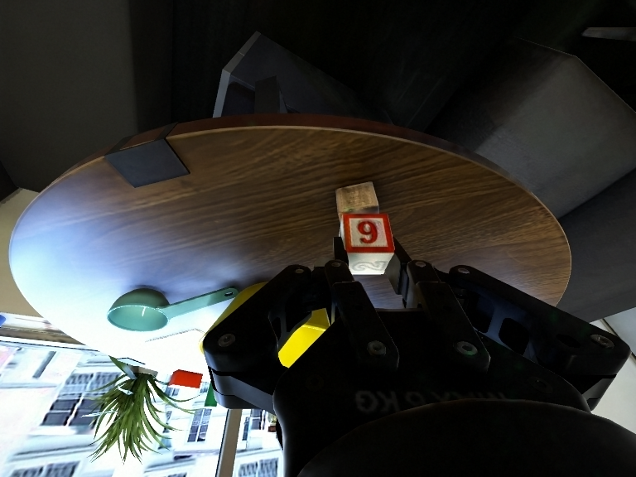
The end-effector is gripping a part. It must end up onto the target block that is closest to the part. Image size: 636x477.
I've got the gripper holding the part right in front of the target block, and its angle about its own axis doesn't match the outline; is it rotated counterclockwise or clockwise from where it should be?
It's rotated 15.6° clockwise from where it should be.
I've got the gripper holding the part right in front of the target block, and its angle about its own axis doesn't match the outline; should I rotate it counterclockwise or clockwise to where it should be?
Rotate it 15.6° counterclockwise.
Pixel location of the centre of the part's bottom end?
(361, 226)
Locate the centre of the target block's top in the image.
(360, 223)
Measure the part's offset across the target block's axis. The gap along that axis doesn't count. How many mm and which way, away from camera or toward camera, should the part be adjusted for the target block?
4 mm away from the camera.
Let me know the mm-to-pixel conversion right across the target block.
1.4
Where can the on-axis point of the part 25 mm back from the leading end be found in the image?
(365, 258)
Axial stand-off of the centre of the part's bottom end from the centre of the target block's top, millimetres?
7 mm
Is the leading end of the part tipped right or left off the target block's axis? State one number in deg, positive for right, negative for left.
2.9
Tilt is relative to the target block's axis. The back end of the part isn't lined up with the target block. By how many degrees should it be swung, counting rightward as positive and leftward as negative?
+2.9°
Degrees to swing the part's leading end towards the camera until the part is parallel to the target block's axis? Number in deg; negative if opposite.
-9.0
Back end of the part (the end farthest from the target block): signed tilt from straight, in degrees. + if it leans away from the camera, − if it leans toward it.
9.0°
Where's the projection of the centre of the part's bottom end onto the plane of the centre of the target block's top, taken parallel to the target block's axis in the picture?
(360, 219)
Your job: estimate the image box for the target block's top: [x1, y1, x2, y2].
[337, 204, 382, 240]
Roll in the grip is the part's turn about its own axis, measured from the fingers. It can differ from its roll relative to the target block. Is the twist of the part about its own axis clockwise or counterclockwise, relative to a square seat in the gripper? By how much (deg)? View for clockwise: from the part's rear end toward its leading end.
Clockwise, 1.2 degrees
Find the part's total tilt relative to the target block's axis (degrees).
9.4 degrees
